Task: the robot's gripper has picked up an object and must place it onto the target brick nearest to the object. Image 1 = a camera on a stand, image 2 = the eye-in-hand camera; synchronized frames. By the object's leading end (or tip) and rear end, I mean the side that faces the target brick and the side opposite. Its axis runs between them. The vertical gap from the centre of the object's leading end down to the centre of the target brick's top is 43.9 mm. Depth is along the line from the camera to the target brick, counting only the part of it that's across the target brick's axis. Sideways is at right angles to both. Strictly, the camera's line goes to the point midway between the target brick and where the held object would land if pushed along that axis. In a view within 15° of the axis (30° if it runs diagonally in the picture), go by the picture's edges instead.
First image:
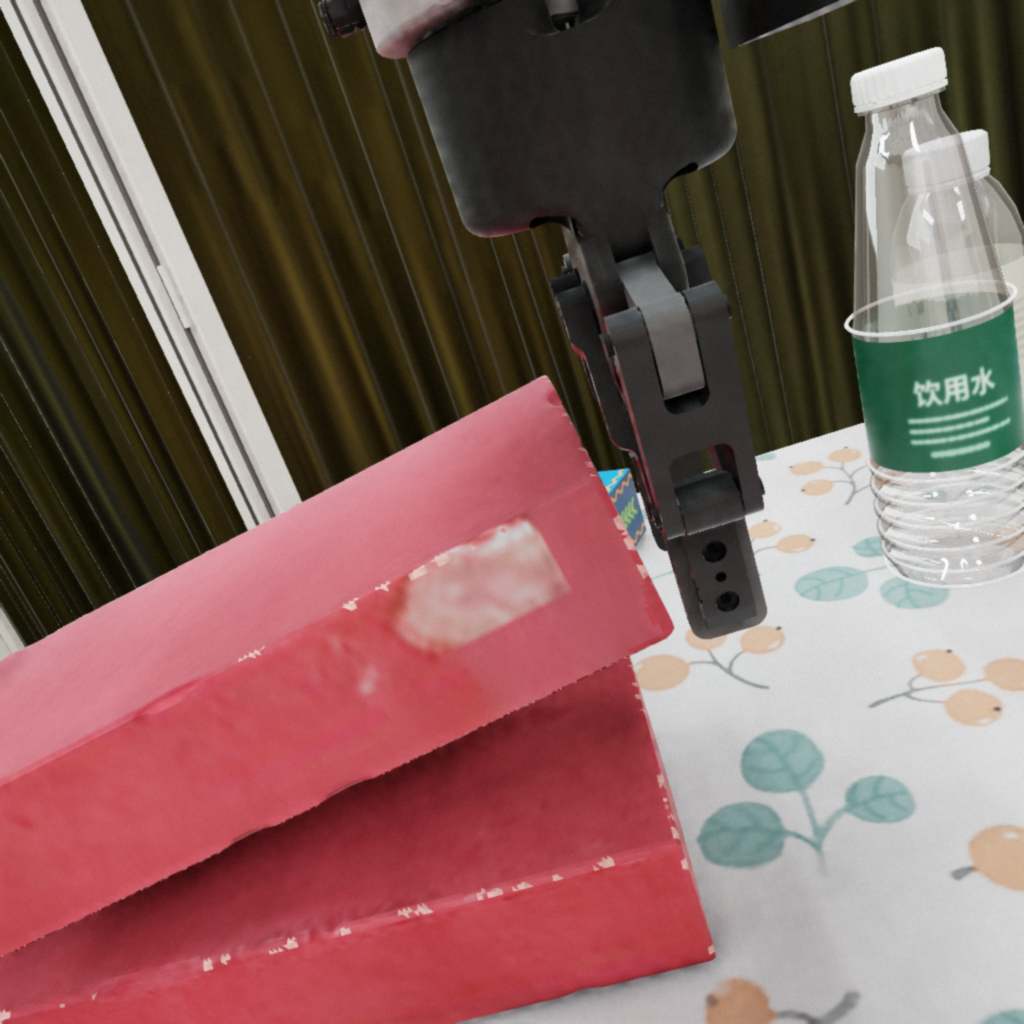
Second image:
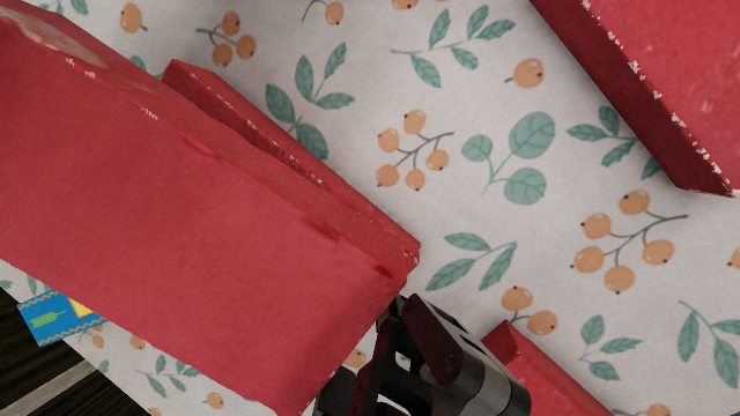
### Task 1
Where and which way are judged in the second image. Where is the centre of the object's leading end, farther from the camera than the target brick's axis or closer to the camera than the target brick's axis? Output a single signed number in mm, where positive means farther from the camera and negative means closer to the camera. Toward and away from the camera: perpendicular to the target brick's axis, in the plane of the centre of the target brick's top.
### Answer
4.5
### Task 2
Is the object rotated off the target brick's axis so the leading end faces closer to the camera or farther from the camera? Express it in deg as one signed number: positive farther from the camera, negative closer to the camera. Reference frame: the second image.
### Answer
6
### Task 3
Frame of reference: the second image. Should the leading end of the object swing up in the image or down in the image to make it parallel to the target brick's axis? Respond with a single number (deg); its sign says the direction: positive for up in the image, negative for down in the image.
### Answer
-7
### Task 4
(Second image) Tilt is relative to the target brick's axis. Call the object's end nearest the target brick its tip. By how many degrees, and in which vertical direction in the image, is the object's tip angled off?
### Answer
7° up
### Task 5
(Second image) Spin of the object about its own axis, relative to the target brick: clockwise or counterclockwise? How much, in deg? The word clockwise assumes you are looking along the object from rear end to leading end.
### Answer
counterclockwise, 3 degrees
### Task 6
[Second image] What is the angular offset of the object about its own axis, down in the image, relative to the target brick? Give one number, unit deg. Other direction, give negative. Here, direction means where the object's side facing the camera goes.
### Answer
-3
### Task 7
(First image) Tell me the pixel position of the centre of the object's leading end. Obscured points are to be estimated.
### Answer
x=309, y=705
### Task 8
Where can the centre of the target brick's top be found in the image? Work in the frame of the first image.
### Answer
x=323, y=808
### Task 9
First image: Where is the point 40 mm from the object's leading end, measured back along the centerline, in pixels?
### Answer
x=240, y=611
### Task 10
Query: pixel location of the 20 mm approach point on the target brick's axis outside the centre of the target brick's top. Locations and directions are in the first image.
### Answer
x=301, y=764
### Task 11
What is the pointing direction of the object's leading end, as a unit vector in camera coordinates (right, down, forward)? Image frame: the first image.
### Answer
[0.46, 0.82, 0.35]
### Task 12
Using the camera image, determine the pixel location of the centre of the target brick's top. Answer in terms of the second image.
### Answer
x=252, y=215
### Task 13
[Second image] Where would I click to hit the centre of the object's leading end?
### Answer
x=201, y=211
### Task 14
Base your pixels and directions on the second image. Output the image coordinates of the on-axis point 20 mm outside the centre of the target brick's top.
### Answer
x=237, y=221
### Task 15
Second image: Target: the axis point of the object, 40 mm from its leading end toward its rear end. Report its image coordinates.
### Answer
x=157, y=232
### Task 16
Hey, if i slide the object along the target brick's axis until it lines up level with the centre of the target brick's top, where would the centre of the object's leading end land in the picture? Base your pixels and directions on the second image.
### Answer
x=241, y=200
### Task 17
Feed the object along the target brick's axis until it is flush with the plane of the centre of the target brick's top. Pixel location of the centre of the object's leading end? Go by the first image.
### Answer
x=358, y=806
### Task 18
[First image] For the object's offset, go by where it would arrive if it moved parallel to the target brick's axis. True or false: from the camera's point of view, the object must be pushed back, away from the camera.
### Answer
True
